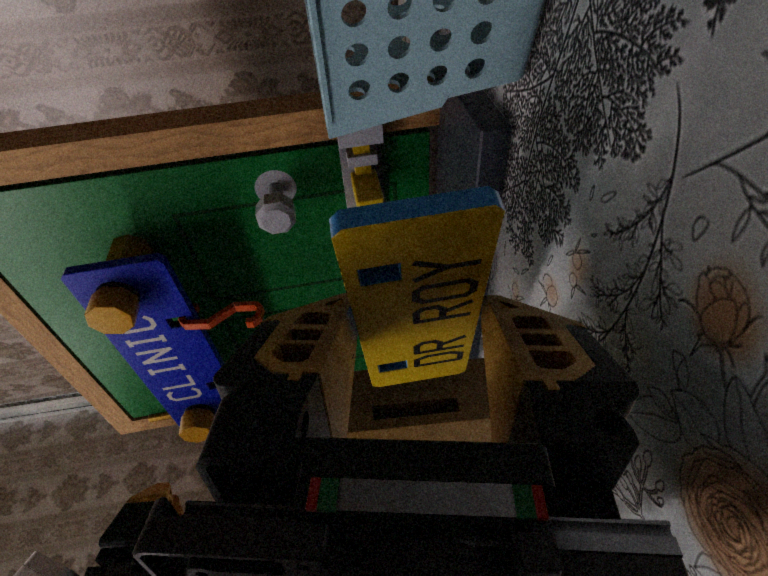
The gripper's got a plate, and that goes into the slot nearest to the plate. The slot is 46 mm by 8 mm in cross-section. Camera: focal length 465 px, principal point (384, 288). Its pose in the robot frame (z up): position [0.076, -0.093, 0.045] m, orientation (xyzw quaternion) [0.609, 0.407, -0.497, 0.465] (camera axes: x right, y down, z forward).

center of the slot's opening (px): (415, 408)
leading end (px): (417, 373)
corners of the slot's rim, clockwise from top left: (371, 406), (456, 397), (459, 411), (372, 420)
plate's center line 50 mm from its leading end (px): (417, 330)
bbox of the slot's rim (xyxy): [371, 397, 459, 420]
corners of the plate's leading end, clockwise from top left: (374, 374), (459, 359), (462, 373), (376, 387)
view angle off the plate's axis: 19 deg
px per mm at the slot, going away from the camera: 1.7
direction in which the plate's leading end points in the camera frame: [0.07, 0.50, 0.86]
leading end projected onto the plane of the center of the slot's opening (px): (417, 404)
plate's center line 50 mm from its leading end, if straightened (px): (418, 308)

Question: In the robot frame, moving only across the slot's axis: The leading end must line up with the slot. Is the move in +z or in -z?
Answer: +z

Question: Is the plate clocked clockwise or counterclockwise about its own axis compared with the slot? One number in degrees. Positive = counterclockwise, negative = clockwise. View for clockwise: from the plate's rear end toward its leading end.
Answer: 3

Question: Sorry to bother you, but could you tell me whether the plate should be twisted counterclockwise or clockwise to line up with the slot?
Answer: Clockwise

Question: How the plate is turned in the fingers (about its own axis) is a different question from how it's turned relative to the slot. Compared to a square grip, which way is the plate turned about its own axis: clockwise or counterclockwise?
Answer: counterclockwise

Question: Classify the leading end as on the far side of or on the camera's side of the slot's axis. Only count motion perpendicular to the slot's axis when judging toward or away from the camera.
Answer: far side

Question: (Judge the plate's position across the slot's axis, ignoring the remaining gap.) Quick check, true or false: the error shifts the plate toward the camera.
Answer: False

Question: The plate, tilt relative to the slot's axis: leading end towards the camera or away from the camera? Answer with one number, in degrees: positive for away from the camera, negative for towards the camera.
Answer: 12

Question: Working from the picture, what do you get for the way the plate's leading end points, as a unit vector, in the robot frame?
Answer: [0.29, -0.95, -0.05]

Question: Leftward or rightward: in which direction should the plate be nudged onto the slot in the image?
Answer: Leftward

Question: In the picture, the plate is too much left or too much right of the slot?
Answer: Too much right

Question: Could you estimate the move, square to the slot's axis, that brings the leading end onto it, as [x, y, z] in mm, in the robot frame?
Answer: [1.7, 0.9, 1.9]

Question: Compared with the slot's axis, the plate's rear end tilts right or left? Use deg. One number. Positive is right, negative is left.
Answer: 0

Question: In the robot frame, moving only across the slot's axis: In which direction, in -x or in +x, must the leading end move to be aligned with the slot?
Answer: +x
